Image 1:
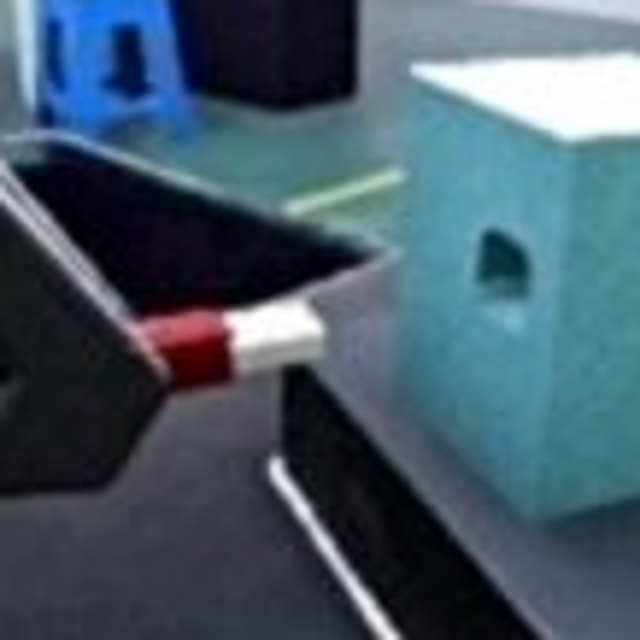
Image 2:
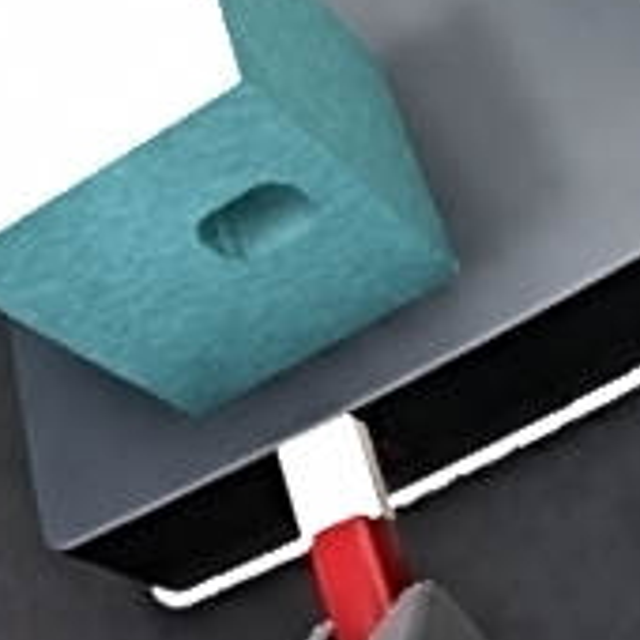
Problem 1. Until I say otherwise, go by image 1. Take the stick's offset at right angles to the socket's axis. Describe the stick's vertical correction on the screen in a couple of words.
Move it up

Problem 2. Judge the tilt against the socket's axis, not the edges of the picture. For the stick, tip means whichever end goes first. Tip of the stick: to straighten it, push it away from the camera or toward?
Away

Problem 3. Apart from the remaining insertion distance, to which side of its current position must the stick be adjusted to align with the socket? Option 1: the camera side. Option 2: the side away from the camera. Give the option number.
1

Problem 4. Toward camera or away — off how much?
3 mm away from the camera.
